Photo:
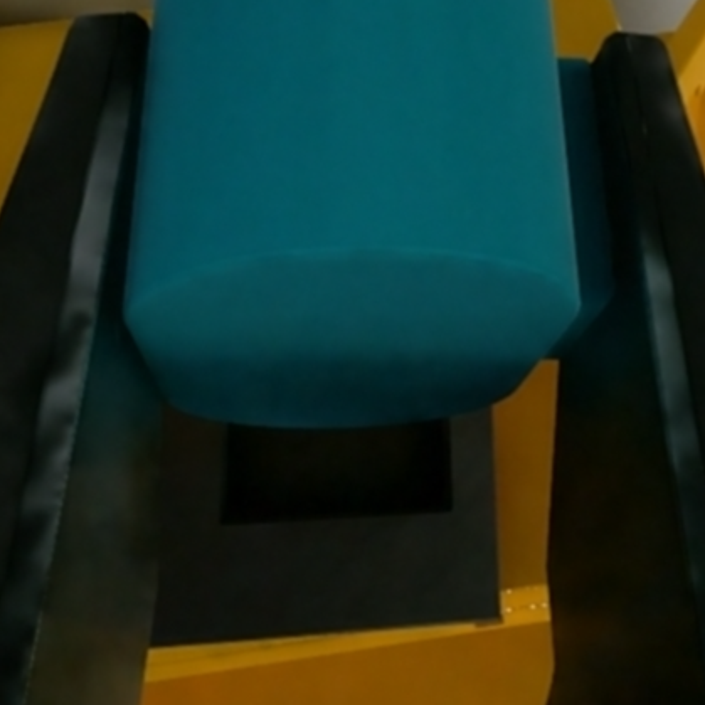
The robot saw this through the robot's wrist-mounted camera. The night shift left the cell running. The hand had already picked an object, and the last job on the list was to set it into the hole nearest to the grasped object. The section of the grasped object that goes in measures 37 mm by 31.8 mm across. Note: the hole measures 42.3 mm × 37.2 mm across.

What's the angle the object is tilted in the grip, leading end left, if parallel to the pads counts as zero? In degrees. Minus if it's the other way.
0.8

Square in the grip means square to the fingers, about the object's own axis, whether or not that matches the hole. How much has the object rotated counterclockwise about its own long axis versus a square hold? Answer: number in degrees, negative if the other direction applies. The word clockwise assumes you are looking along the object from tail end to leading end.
0.9

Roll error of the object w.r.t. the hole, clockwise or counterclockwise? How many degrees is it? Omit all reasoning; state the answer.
Clockwise, 0.9°

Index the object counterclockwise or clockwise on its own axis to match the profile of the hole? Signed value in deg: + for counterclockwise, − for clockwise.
0.9

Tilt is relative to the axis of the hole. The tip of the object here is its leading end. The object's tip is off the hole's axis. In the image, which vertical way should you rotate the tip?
Up

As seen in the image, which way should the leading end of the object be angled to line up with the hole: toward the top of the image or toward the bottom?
top

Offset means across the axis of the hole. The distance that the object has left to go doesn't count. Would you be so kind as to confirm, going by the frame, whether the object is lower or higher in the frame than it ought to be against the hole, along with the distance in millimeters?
Higher, 13 mm

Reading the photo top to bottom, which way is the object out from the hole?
Toward the top
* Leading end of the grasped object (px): x=341, y=305
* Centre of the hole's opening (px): x=337, y=414
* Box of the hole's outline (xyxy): [219, 311, 452, 525]
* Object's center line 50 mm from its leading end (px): x=360, y=136
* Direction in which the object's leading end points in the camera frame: [-0.17, 0.44, 0.88]
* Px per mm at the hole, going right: 5.4

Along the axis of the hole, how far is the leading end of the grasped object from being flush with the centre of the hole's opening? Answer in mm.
Can't tell exactly when looking along the axis: about 62 to 84 mm. A look from the side would help.
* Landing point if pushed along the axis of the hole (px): x=334, y=343
